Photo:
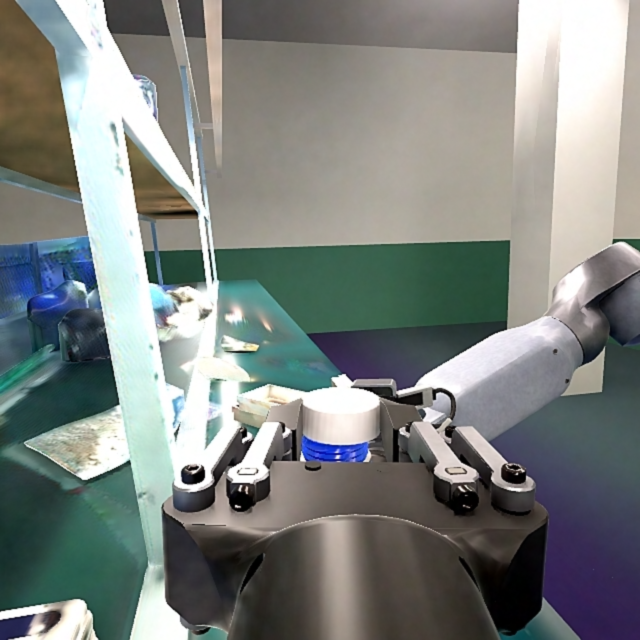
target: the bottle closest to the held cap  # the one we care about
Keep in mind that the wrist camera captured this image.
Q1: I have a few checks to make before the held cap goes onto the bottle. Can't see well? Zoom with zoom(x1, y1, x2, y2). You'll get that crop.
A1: zoom(290, 370, 420, 500)
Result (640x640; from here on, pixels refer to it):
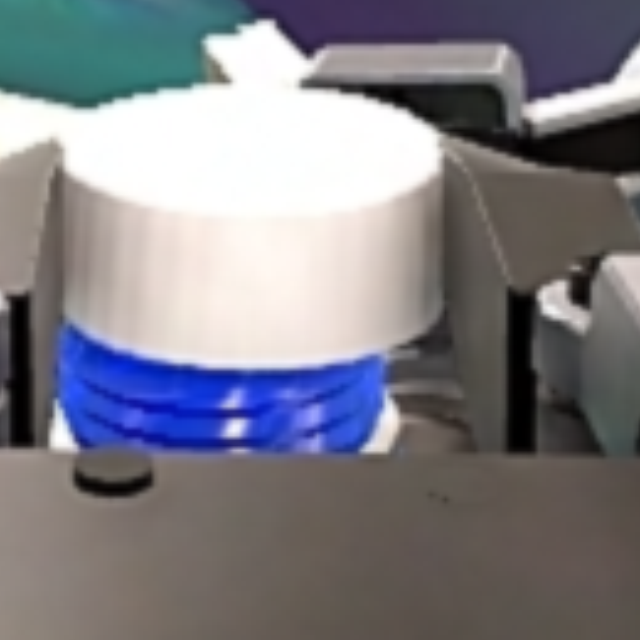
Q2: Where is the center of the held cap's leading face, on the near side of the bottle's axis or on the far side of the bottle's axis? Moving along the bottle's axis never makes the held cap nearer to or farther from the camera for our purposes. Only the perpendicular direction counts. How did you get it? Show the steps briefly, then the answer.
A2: Lower end at (250, 293), bottle at (220, 302)
Gap along the axis ≈ 3.6 mm
Pushed straight on, it lands at (250, 329)
Its miss has a component of 27.7 px to the near side
Scale that way ≈ 4.12 px/mm
Offset = 27.7 / 4.12 = 6.7 mm
Answer: Near side
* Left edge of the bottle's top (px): (65, 305)
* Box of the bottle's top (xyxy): [65, 245, 376, 367]
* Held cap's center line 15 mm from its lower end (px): (250, 139)
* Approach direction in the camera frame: [0.03, 0.99, 0.16]
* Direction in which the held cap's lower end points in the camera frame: [0.00, 0.99, 0.15]
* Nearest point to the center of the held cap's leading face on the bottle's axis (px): (219, 267)
